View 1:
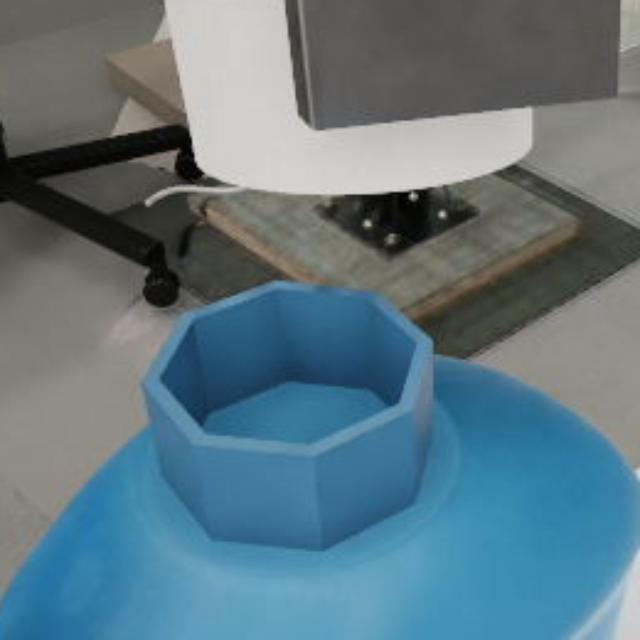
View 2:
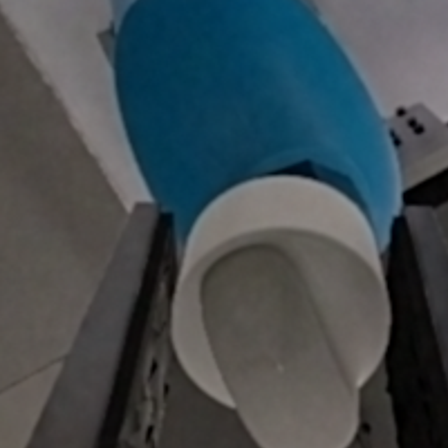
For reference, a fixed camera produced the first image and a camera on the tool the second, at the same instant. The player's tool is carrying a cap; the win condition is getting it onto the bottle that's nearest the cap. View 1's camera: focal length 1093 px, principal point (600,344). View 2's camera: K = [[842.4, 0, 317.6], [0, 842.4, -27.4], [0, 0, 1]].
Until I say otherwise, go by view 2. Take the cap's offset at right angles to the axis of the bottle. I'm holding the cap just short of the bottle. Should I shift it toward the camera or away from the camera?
I should shift it away from the camera.
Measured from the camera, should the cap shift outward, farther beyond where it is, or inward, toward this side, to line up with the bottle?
Outward
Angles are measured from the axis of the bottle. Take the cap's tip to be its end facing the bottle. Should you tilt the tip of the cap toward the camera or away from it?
toward
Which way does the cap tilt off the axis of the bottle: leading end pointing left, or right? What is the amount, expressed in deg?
right, 12°
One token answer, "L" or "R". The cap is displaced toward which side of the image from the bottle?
L
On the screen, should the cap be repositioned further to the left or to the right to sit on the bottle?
It should be repositioned further to the right.
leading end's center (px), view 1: (368,144)
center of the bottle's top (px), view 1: (293,359)
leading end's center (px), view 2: (281,262)
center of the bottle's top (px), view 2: (314,254)
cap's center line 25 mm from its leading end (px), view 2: (280,372)
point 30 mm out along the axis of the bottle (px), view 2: (365,368)
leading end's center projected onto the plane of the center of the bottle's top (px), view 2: (262,210)
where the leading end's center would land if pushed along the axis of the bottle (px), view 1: (373,279)
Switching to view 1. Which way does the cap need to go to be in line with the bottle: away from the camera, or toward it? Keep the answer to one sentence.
It needs to go toward the camera.
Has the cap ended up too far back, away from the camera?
Yes
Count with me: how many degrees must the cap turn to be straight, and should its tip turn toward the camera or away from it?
13 degrees, away from the camera.
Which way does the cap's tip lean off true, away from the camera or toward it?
Toward
